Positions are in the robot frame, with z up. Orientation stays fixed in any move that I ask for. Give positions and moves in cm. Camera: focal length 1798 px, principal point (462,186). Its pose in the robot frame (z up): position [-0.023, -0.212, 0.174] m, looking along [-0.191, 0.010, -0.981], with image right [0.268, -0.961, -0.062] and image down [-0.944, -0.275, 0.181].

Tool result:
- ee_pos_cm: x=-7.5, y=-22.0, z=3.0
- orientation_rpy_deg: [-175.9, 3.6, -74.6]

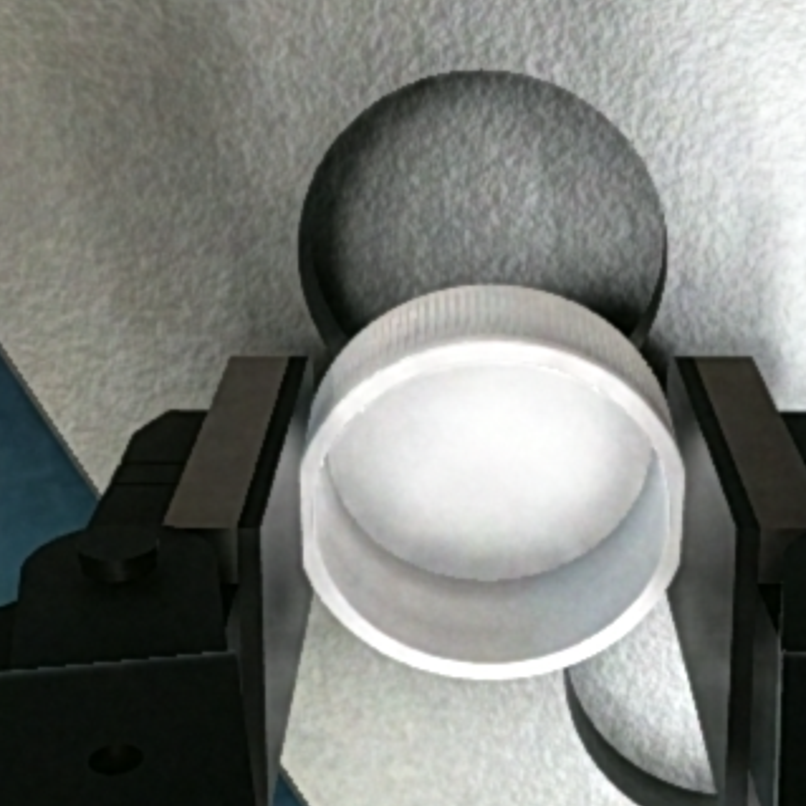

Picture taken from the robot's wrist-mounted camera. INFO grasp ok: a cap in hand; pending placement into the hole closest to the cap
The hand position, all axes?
x=-7.5, y=-22.0, z=3.0

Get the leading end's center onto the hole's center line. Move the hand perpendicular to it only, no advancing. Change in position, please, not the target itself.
x=1.4, y=0.5, z=0.0

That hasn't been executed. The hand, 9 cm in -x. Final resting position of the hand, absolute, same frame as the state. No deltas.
x=-16.5, y=-22.0, z=3.0
